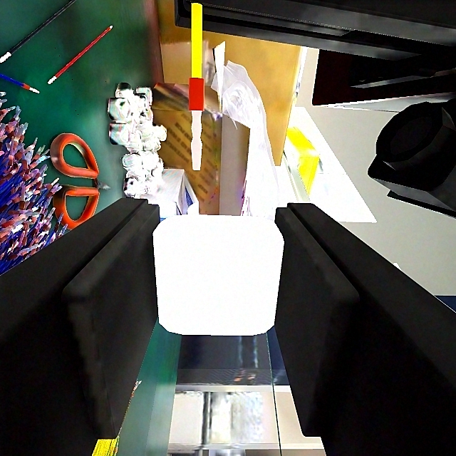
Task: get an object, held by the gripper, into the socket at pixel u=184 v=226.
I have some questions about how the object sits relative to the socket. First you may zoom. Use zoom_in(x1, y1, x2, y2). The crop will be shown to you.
zoom_in(80, 80, 290, 290)
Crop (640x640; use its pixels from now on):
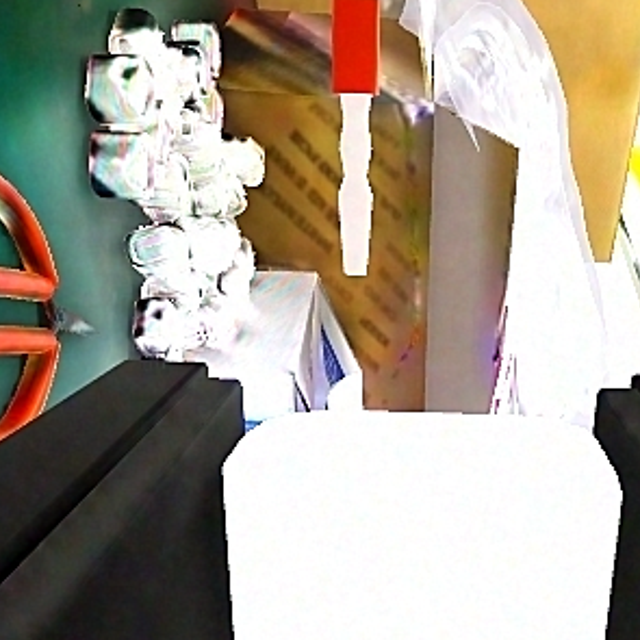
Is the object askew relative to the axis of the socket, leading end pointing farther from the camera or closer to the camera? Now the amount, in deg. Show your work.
If it were straight, the object would be seen about 82° from end-on
It's seen about 81° from end-on
Its rear end leans 82 - 81 = 1° closer to the camera, so its leading end points farther from the camera
So: farther, 1°
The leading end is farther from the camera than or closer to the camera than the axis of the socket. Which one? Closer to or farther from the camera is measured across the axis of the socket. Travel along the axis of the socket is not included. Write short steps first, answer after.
Leading end at [355, 274], socket at [318, 446]
Gap along the axis ≈ 12.7 mm
Pushed straight in, it lands at [356, 437]
Its miss has a component of 8.1 px farther from the camera
Scale that way ≈ 4.46 px/mm
Offset = 8.1 / 4.46 = 1.8 mm
So: farther
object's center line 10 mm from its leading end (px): [355, 125]
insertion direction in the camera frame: [-0.04, 0.93, 0.35]
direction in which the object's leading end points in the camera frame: [-0.05, 0.93, 0.37]
